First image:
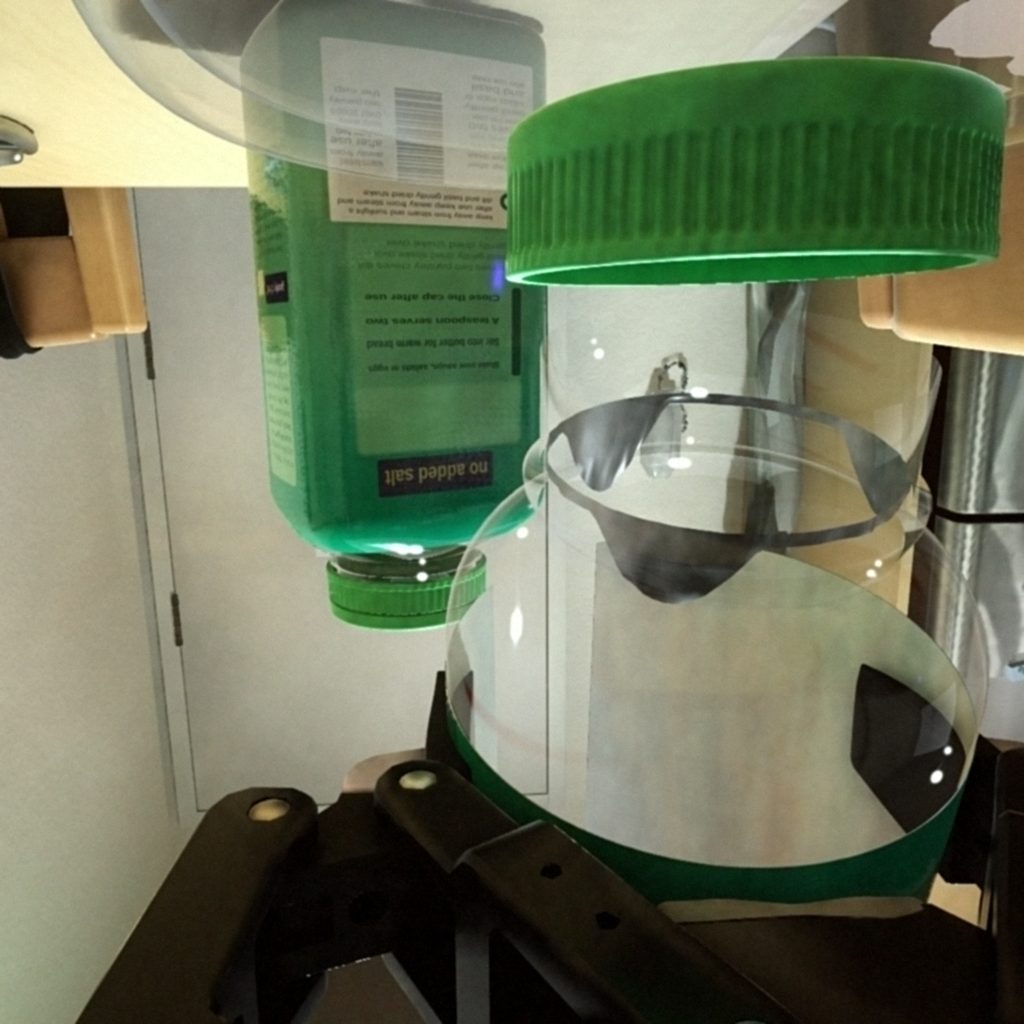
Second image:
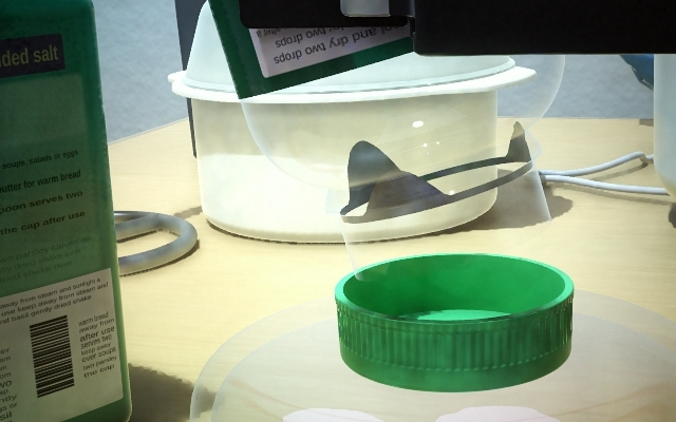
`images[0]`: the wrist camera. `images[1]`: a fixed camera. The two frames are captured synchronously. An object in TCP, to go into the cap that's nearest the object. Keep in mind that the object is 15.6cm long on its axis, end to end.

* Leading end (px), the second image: (452, 247)
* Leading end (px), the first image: (731, 348)
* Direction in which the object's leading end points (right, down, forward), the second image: [0.29, 0.95, 0.13]
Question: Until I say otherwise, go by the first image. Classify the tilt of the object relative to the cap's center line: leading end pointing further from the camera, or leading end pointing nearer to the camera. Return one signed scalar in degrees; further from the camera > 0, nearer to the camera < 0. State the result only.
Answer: -14
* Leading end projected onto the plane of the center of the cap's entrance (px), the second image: (453, 286)
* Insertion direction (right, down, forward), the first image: [-0.01, -0.98, -0.22]
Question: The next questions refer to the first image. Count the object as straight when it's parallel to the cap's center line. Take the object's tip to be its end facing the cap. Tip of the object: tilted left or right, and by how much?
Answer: Right by 4°
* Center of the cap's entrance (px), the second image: (453, 286)
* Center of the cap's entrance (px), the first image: (734, 269)
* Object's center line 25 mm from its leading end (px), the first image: (712, 517)
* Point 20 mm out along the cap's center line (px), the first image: (727, 423)
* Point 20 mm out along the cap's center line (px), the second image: (450, 208)
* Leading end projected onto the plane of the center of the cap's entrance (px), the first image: (735, 269)
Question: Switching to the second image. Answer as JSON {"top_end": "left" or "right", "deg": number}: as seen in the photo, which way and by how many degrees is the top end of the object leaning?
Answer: {"top_end": "left", "deg": 14}
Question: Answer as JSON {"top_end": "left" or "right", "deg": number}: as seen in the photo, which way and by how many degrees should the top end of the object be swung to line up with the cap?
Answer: {"top_end": "right", "deg": 14}
